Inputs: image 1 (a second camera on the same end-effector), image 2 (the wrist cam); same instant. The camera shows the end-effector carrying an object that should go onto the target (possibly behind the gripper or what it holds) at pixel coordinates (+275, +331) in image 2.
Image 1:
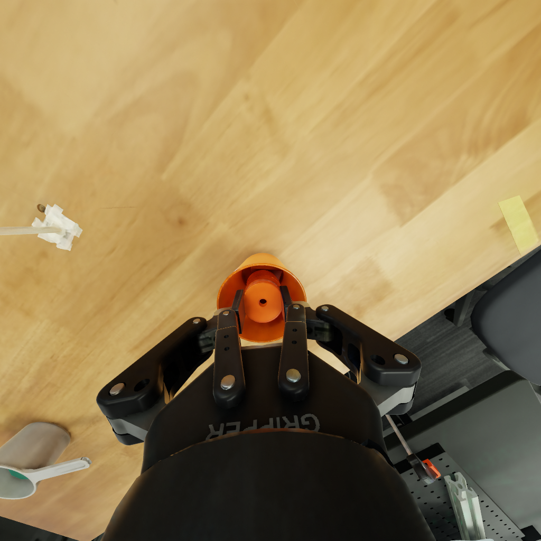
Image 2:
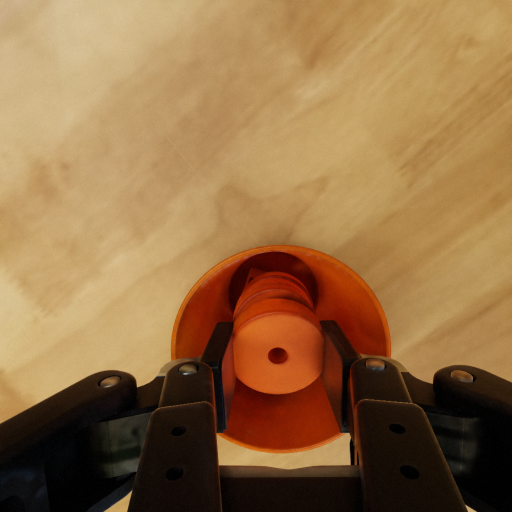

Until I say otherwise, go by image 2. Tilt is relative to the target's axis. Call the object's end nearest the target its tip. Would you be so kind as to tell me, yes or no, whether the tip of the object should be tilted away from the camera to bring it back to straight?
Yes
